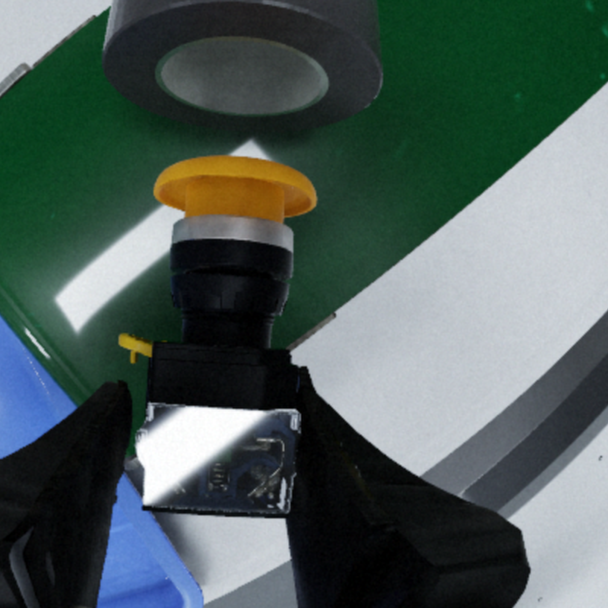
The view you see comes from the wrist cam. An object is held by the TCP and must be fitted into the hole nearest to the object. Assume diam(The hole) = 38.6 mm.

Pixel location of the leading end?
(235, 177)

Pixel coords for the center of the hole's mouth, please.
(241, 82)

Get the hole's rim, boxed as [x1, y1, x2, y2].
[161, 40, 321, 113]

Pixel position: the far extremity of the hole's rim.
(239, 113)

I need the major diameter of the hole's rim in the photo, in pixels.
161 px

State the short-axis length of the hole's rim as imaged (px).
73 px

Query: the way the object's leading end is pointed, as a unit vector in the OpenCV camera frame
[0.07, -1.00, 0.03]

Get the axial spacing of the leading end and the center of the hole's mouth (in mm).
23.8 mm

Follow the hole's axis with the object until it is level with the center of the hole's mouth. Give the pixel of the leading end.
(241, 88)

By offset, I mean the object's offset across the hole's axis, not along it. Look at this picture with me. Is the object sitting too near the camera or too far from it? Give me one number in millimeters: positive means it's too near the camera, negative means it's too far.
-3.6 mm

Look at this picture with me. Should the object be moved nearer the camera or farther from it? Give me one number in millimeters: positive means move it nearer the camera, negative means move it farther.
+3.6 mm

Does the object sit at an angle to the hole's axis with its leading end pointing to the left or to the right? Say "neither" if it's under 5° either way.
neither

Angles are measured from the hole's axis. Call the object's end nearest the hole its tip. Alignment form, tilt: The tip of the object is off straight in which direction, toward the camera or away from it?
The tip is off straight by 2.8° away from the camera.

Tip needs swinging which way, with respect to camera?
Toward the camera.

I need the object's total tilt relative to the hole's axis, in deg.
3.0°
